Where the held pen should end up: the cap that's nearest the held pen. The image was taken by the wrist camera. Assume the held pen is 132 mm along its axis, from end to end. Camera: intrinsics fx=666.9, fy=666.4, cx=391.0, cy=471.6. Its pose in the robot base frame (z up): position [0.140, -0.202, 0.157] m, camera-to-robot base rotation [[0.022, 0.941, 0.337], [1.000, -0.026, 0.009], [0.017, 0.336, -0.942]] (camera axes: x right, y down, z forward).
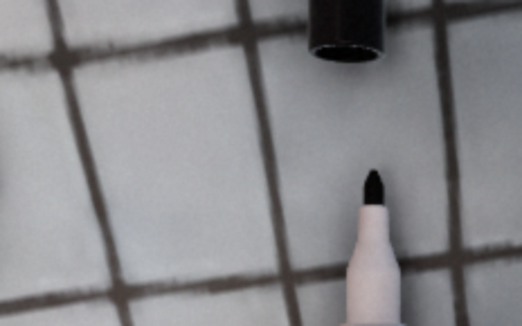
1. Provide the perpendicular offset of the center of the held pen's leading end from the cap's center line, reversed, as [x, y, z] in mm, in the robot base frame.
[-0.2, -5.5, 1.8]
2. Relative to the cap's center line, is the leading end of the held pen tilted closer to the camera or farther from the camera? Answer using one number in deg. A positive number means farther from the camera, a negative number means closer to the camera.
6
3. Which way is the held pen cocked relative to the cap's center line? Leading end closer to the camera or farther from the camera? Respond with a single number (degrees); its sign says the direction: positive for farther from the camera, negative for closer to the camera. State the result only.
6
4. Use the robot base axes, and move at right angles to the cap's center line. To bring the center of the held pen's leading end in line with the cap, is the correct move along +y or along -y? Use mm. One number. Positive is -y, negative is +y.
5.5
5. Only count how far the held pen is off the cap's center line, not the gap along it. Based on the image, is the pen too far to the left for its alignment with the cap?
No
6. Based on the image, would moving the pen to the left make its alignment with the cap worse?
No
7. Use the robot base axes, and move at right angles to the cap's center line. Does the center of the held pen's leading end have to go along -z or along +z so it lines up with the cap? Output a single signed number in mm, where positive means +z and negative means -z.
1.8
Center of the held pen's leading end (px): (373,170)
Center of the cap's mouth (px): (346,54)
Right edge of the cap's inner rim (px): (377,55)
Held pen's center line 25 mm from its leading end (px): (373,295)
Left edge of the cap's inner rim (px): (315,53)
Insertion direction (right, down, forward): [0.02, -0.94, -0.34]
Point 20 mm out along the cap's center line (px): (346,167)
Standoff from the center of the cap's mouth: 20.3 mm
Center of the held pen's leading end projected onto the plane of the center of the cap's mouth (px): (374,57)
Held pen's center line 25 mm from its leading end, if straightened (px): (372,294)
